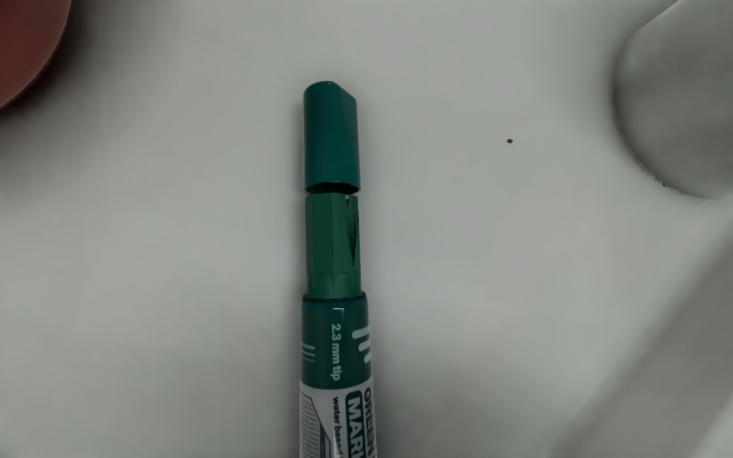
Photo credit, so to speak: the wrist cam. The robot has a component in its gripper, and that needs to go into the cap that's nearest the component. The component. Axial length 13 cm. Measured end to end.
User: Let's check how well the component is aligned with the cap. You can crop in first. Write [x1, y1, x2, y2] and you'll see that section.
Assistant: [220, 150, 470, 400]
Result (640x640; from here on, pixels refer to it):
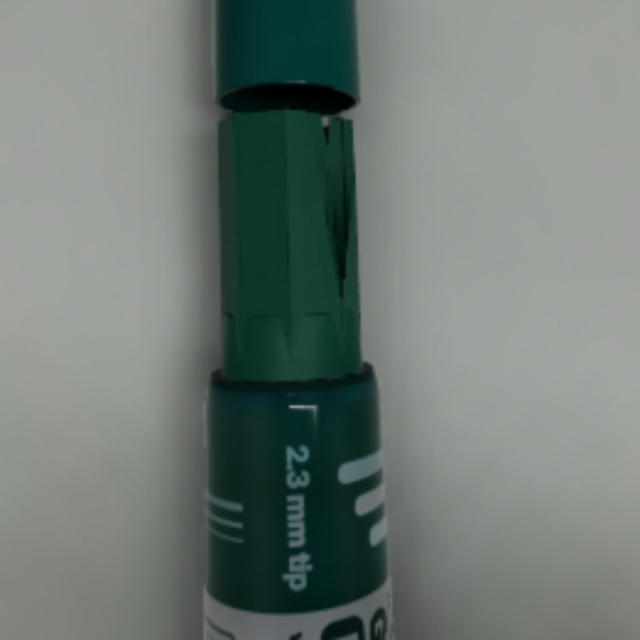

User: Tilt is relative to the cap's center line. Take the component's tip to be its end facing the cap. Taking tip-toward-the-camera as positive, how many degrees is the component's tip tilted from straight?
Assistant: 3 degrees

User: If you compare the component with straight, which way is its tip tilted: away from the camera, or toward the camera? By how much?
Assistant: Toward the camera, 3 degrees

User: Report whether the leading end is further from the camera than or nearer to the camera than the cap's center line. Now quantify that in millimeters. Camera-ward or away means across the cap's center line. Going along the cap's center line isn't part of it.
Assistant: nearer, 4.7 mm

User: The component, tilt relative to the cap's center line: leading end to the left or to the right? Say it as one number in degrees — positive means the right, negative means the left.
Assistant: 0
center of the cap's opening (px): (287, 102)
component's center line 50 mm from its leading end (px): (298, 561)
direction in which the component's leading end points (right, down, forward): [-0.03, -1.00, 0.06]
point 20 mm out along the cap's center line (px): (290, 265)
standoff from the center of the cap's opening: 3.4 mm
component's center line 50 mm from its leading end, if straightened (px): (295, 571)
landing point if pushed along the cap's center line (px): (285, 92)
